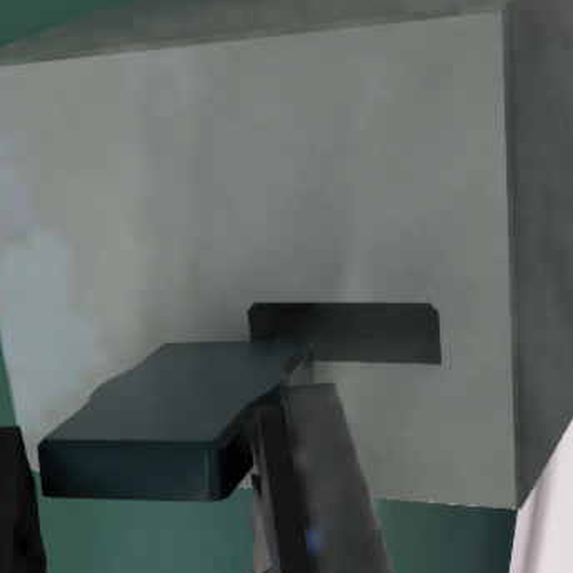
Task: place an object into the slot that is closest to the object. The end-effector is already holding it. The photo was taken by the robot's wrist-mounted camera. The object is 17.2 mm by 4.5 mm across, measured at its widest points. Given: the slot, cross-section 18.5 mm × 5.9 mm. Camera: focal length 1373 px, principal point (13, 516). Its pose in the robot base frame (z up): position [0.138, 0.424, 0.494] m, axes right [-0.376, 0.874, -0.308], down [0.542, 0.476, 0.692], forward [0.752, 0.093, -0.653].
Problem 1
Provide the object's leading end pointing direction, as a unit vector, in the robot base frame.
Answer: [0.30, 0.26, -0.92]
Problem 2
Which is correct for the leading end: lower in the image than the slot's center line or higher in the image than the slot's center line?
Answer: lower
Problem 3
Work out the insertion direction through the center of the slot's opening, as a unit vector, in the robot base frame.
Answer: [0.11, 0.31, -0.94]
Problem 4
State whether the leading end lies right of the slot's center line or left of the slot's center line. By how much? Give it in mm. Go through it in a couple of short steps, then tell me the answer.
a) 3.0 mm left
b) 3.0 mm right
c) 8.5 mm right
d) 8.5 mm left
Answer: Leading end at (237, 362), slot at (341, 332)
Gap along the axis ≈ 3.8 mm
Pushed straight in, it lands at (253, 349)
Its miss has a component of 85.9 px left
Scale that way ≈ 10.09 px/mm
Offset = 85.9 / 10.09 = 8.5 mm
Answer: d
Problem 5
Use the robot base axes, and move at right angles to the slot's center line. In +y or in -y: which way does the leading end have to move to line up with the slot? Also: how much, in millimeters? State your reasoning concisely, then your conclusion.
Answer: Move right ≈ 8.5 mm, along [-0.51, 0.83, 0.21]
Move down in the image ≈ -3.7 mm, along [0.85, 0.46, 0.25]
y: 8.5 × 0.83 + -3.7 × 0.46 = 5.4 mm
Answer: 5.4 mm +y
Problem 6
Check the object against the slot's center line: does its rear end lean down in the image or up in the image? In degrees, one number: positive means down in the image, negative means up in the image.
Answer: -8
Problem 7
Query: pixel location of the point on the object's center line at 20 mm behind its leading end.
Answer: (175, 422)
